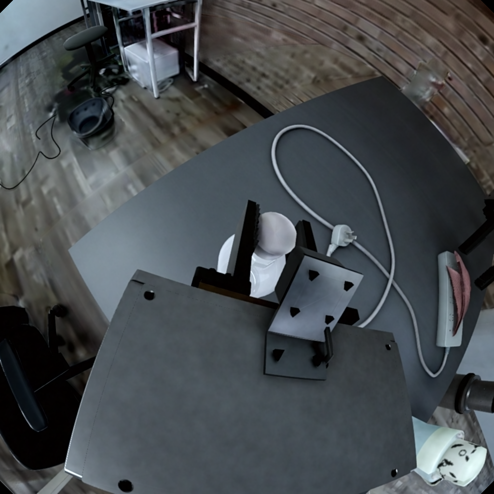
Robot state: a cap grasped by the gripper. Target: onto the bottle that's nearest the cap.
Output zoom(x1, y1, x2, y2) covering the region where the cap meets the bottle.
zoom(210, 200, 310, 300)
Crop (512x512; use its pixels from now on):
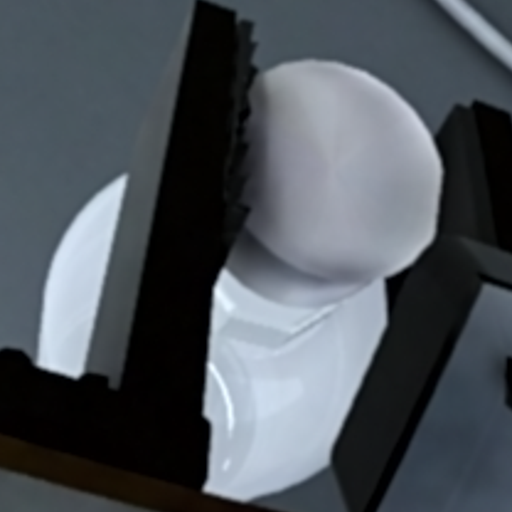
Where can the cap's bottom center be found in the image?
(295,211)
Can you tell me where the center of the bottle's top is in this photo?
(278,250)
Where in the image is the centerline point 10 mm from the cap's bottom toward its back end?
(319,185)
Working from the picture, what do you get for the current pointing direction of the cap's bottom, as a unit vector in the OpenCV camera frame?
[-0.28, 0.36, 0.89]
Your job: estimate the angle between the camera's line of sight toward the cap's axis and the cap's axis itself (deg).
31
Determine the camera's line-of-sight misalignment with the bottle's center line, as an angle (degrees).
20
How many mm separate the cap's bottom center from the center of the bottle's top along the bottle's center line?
5 mm
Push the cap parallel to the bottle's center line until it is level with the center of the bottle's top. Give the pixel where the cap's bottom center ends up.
(288,220)
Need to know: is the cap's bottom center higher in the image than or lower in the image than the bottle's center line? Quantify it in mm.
5 mm higher
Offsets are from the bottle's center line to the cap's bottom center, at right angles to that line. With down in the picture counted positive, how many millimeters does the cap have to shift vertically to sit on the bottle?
5 mm
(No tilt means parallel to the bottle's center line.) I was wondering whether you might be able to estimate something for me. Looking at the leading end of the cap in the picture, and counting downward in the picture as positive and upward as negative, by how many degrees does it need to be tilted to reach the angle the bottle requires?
-5°
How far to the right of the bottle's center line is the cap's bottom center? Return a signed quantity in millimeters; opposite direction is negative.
2
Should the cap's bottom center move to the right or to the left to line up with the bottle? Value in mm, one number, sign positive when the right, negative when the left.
-2
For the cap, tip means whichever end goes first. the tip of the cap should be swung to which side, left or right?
right
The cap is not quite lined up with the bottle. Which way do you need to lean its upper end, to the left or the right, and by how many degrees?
To the left, 8°
